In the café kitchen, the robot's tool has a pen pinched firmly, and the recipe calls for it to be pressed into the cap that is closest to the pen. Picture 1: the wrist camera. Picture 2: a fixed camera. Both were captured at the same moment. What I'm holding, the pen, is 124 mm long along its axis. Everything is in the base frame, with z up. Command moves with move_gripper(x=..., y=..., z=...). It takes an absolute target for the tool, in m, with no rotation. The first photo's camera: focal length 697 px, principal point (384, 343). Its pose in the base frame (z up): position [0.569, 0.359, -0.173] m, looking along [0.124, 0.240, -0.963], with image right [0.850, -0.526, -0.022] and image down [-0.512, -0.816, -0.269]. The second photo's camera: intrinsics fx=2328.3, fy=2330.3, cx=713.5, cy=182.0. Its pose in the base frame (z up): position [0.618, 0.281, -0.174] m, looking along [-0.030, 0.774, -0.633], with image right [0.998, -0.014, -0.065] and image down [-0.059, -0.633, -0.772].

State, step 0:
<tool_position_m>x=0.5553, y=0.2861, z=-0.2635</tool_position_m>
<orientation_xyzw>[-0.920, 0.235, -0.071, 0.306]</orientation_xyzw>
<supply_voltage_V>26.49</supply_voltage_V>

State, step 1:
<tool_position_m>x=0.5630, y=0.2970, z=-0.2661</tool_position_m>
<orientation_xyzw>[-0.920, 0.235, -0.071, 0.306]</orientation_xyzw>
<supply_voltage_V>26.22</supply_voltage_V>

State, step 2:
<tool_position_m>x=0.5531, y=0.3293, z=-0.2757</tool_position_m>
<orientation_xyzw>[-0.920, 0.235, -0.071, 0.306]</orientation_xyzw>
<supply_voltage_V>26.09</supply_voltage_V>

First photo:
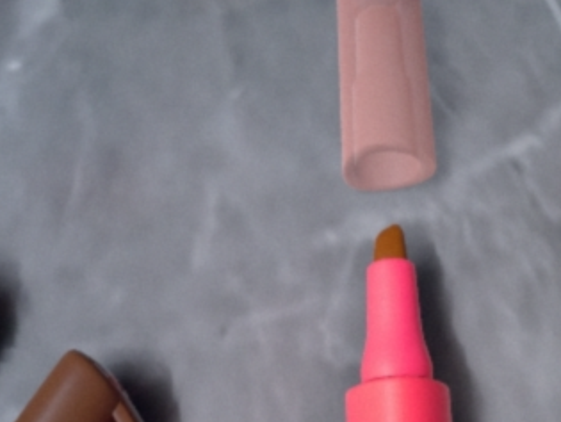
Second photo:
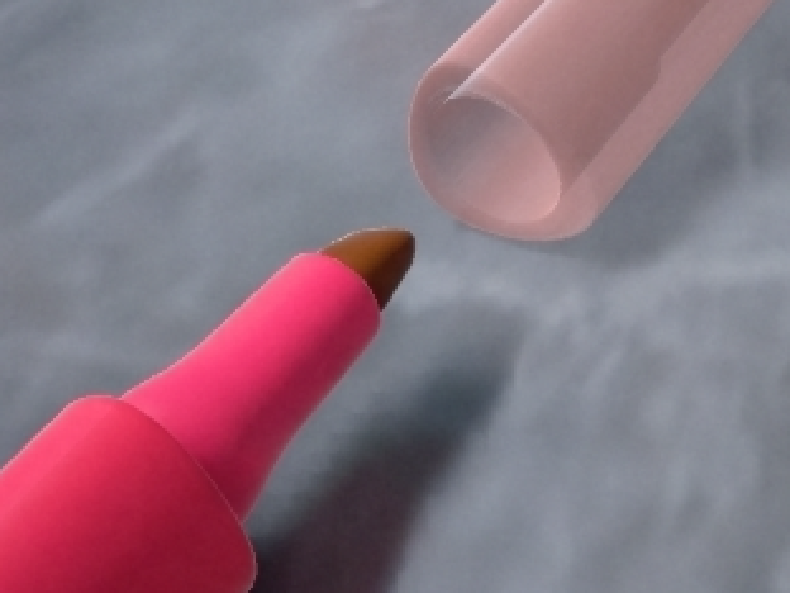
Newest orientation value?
[-0.920, 0.235, -0.071, 0.306]
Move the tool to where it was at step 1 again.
move_gripper(x=0.5630, y=0.2970, z=-0.2661)
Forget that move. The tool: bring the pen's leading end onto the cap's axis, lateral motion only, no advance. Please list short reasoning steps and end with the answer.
Now at x=0.5531, y=0.3293, z=-0.2757
Move by x=-0.0001, y=0.0001, z=-0.0022
x: 0.5531 - 0.0001 = 0.5530
y: 0.3293 + 0.0001 = 0.3294
z: -0.2757 - 0.0022 = -0.2779
=> move_gripper(x=0.5530, y=0.3294, z=-0.2779)
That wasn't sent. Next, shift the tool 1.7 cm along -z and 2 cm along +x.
move_gripper(x=0.5731, y=0.3293, z=-0.2927)
